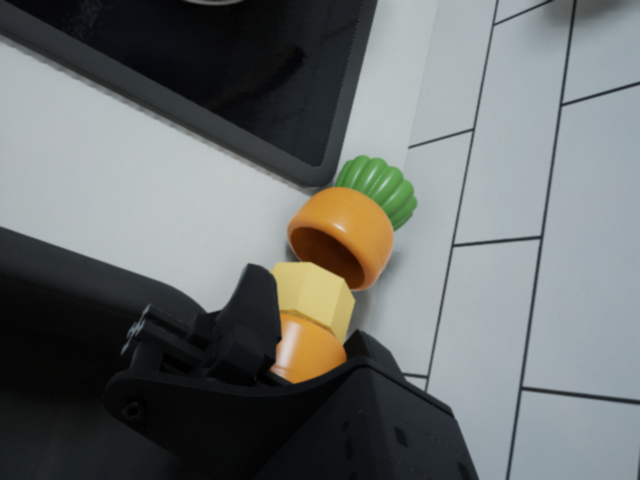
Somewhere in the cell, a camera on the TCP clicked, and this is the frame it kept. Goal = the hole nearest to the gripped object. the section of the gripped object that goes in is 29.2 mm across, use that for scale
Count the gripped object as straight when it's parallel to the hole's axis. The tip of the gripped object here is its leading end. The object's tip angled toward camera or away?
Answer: away
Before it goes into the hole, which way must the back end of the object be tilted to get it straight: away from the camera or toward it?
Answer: The back end must be tilted 9° away from the camera.
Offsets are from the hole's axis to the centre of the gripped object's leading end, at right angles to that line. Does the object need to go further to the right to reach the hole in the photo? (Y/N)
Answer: N
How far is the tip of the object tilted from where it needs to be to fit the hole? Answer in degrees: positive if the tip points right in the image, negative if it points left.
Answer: -16°
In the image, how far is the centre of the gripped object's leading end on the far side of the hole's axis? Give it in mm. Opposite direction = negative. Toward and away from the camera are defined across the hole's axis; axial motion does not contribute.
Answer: -1.8
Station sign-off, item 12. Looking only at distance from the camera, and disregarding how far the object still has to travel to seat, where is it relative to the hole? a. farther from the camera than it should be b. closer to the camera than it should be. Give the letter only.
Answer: b
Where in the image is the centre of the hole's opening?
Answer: [326, 258]
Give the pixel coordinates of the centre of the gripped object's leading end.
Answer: [309, 289]
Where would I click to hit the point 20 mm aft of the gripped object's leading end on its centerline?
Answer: [292, 340]
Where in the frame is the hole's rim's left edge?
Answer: [291, 231]
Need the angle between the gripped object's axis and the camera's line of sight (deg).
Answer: 59
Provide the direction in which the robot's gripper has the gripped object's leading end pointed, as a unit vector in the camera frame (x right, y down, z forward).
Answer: [0.26, -0.77, 0.59]
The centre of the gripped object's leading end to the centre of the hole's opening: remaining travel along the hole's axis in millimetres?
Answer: 14.0 mm
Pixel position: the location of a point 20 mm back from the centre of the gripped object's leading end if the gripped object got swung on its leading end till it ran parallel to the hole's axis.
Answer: [274, 335]
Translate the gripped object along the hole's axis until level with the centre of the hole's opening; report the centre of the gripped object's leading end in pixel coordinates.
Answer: [331, 259]
